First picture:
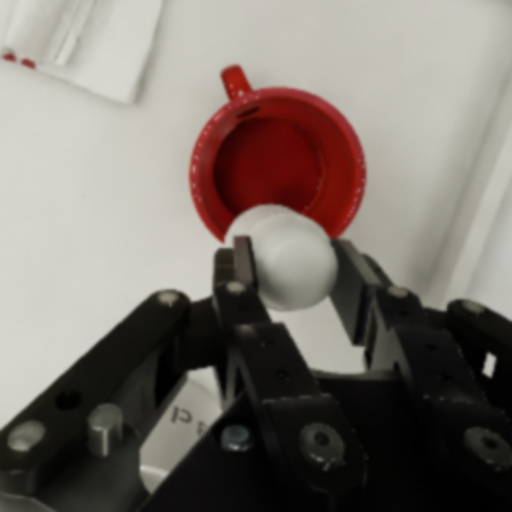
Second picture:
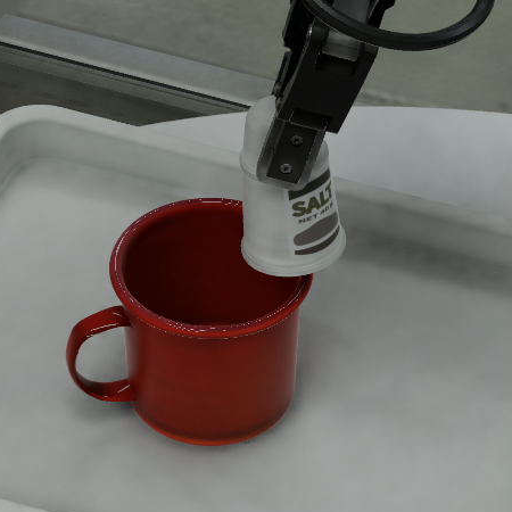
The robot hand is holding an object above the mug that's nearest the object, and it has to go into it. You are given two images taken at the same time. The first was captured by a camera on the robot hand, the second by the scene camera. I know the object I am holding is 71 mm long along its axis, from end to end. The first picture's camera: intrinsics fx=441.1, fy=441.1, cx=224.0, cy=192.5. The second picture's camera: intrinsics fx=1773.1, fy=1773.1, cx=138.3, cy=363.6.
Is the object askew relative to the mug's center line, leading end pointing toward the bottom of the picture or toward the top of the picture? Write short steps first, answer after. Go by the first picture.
Leading end at (269, 251)
50 mm back along its center line: (289, 262)
If it were straight, that would be at (278, 278)
The difference has a component of 16.3 px toward the top of the picture
At about 2.61 px/mm, that's 16.3 / 2.61 = 6.2 mm
Its rear end leans asin(6.2 / 50) = 7° that way, so its leading end points toward the bottom of the picture
So: Down
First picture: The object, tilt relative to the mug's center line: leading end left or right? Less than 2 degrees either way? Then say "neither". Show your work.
Leading end at (269, 251)
50 mm back along its center line: (289, 262)
If it were straight, that would be at (278, 278)
The difference has a component of 11.2 px right
At about 2.67 px/mm, that's 11.2 / 2.67 = 4.2 mm
Its rear end leans asin(4.2 / 50) = 5° that way, so its leading end points left
So: Left
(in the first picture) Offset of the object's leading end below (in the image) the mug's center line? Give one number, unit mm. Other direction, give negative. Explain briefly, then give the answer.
Leading end at (269, 251), mug at (277, 176)
Gap along the axis ≈ 15.7 mm
Pushed straight in, it lands at (267, 244)
Its miss has a component of 68.6 px toward the bottom of the picture
Scale that way ≈ 1.91 px/mm
Offset = 68.6 / 1.91 = 35.9 mm
So: 35.9
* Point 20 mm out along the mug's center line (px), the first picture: (281, 178)
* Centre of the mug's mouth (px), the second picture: (211, 261)
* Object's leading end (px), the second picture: (293, 245)
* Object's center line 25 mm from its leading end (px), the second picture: (288, 198)
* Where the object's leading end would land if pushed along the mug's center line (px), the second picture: (292, 271)
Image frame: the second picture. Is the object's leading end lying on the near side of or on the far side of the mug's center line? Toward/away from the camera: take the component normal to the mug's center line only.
Near side
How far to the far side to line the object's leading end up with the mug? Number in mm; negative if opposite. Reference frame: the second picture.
5.6
